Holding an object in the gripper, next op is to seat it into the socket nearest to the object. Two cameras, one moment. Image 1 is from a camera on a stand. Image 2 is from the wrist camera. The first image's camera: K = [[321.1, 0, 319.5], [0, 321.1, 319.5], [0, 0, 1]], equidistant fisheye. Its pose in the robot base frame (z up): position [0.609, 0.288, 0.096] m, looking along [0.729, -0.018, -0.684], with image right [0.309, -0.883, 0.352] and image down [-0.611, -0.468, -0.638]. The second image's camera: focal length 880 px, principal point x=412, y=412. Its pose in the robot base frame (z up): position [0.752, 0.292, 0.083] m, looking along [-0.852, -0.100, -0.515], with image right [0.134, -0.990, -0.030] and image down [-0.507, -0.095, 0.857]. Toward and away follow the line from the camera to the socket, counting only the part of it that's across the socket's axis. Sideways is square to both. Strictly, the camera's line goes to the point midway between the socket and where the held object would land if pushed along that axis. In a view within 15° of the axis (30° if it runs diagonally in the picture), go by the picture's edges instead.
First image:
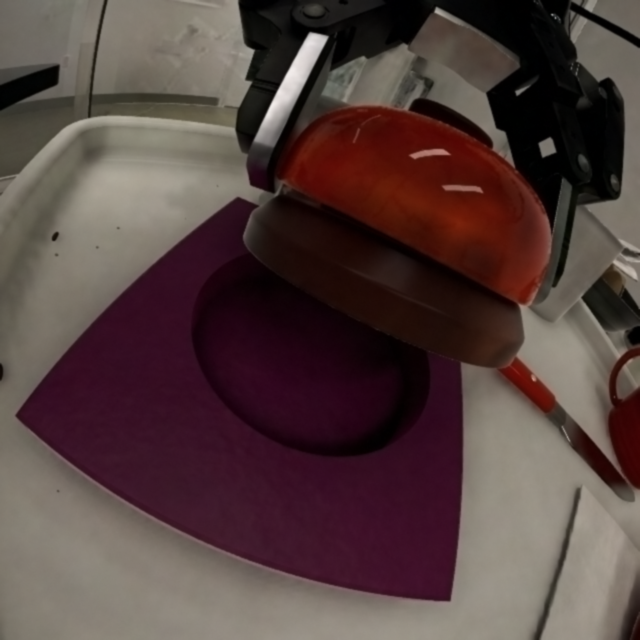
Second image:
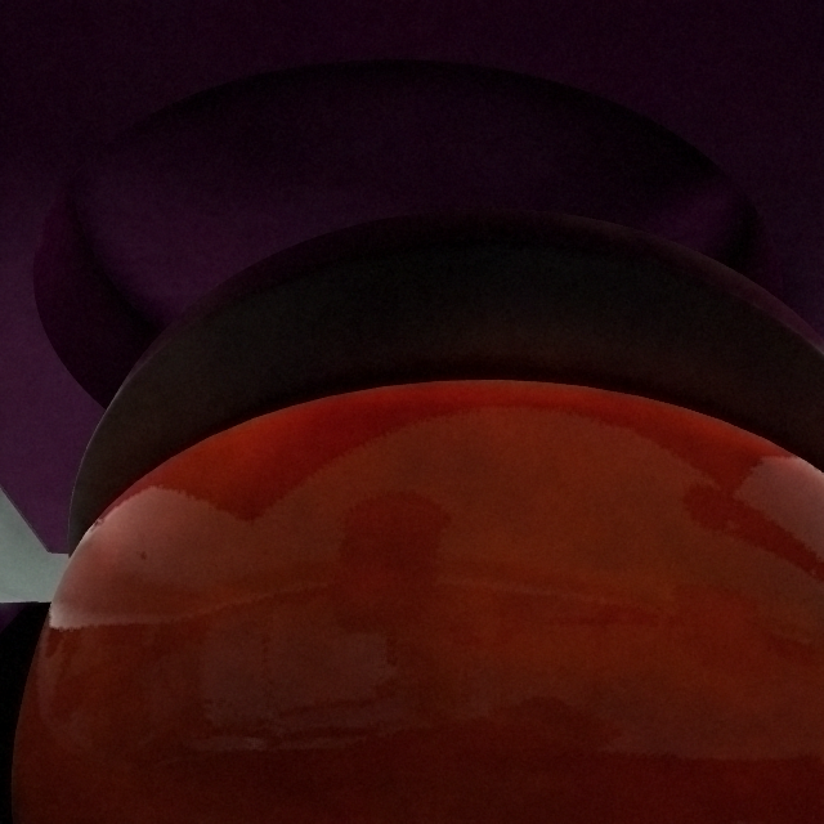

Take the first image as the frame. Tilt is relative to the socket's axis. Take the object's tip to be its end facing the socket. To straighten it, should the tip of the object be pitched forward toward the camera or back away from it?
The tip should be pitched back away from the camera.
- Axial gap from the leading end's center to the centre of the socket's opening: 23.1 mm
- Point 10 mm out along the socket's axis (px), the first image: x=336, y=308
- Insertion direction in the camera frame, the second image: [0.03, -0.86, 0.51]
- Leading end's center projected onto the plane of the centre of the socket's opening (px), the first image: x=346, y=341
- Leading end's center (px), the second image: x=477, y=572
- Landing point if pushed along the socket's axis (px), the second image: x=476, y=365
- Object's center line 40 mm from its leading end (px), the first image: x=447, y=140
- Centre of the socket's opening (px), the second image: x=406, y=362
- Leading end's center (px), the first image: x=383, y=285
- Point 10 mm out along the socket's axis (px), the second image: x=403, y=444
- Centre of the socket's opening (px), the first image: x=323, y=330

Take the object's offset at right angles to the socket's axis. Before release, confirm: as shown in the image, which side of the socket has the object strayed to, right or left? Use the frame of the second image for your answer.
Right
